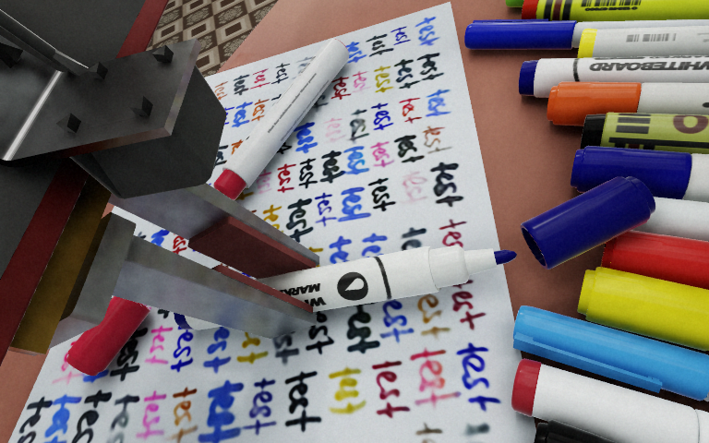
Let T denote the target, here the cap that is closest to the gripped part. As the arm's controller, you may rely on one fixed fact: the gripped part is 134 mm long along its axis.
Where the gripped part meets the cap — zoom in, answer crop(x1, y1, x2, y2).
crop(420, 230, 570, 380)
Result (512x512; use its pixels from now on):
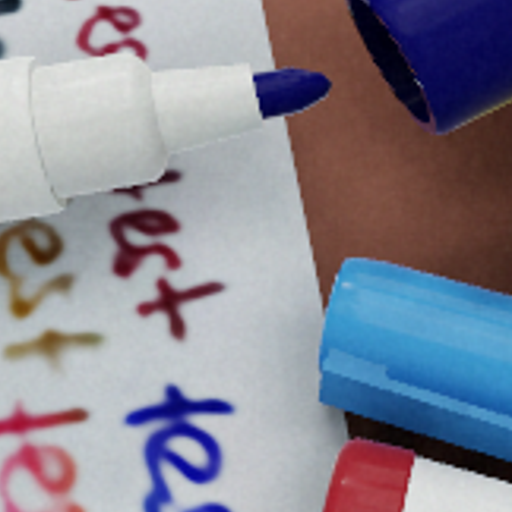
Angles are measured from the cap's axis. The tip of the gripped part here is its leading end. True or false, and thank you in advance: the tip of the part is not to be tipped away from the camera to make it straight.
False
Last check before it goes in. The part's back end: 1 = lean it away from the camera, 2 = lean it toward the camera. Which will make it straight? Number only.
2
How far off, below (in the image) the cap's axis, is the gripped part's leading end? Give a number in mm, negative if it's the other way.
-0.1
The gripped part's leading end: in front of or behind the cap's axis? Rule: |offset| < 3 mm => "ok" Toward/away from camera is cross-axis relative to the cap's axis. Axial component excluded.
ok
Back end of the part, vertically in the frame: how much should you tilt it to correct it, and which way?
17°, down
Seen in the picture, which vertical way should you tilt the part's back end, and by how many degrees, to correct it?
Down, 17°
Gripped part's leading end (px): (333,83)
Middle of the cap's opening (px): (388,58)
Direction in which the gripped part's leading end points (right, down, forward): [0.92, -0.21, -0.34]
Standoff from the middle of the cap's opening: 5.3 mm
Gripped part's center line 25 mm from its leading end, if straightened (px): (88,201)
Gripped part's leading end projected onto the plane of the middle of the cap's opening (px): (387,57)
